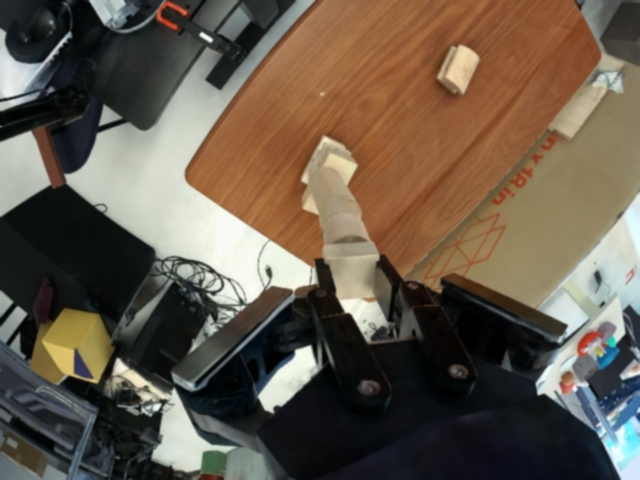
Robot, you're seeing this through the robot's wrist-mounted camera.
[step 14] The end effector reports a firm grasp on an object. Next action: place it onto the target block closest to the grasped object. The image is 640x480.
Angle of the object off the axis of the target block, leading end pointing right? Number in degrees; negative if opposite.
-0.8

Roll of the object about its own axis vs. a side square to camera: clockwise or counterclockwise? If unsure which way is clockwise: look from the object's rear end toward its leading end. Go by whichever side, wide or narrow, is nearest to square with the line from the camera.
clockwise

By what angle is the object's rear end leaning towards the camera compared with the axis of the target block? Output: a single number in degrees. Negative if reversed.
-1.4

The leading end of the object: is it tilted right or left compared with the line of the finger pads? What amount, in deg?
0.0°
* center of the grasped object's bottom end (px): [347, 264]
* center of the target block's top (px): [350, 256]
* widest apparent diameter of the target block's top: 49 px
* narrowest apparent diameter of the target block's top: 40 px
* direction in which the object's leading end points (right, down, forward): [-0.09, -0.51, 0.86]
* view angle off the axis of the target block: 34.1°
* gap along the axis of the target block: 3.4 mm
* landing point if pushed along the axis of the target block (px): [346, 260]
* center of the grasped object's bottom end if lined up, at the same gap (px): [351, 259]
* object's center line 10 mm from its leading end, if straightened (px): [349, 274]
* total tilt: 1.6°
